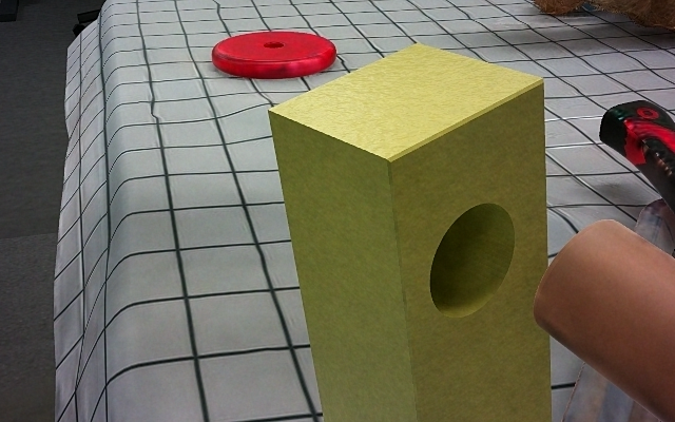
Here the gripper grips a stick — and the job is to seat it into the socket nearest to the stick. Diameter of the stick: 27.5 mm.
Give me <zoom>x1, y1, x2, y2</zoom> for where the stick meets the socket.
<zoom>315, 0, 675, 360</zoom>
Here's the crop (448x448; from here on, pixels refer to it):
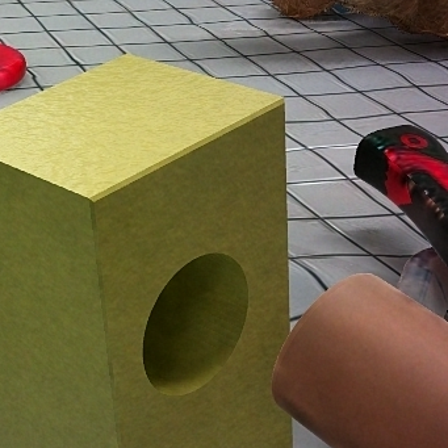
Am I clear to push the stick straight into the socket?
No. Tilt the stick's tail end 10° up in the image and 7° towards the camera, pivoting on its leading end. Shift the stick 7.3 mm down in the image and 5.3 mm away from the camera. Then guide it straight in.
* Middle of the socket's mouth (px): [197, 325]
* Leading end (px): [323, 339]
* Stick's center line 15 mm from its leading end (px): [394, 389]
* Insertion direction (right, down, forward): [-0.63, -0.32, 0.71]
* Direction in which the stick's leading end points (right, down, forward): [-0.62, -0.51, 0.59]
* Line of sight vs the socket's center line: 54°
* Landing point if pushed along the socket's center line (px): [198, 283]
